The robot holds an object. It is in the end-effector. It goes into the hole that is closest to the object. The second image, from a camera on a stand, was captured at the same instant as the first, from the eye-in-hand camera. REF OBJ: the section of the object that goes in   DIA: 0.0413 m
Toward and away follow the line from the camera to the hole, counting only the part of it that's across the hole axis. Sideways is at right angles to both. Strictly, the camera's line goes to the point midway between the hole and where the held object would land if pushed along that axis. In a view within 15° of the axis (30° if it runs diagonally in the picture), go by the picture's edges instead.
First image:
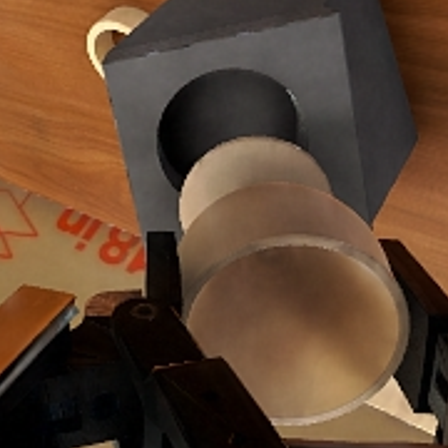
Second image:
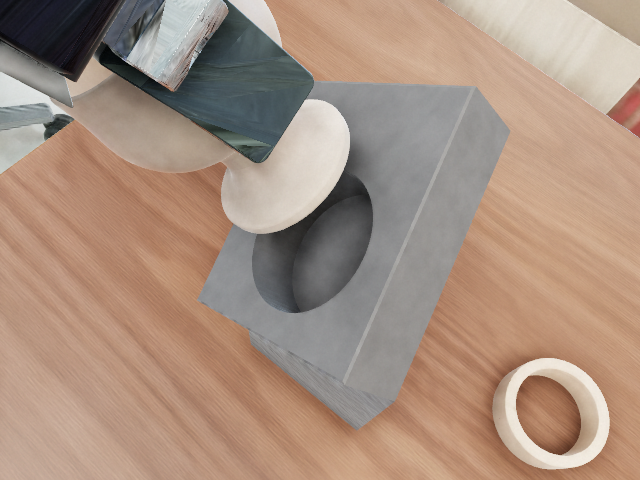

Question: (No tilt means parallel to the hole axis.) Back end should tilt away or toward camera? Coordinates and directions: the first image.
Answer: toward
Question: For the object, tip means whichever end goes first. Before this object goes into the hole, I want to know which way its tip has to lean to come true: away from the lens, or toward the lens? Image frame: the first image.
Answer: Away from the lens
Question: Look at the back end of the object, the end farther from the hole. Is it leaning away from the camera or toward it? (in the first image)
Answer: Away
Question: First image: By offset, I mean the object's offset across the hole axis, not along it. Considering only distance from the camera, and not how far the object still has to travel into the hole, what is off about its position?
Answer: It is too far from the camera
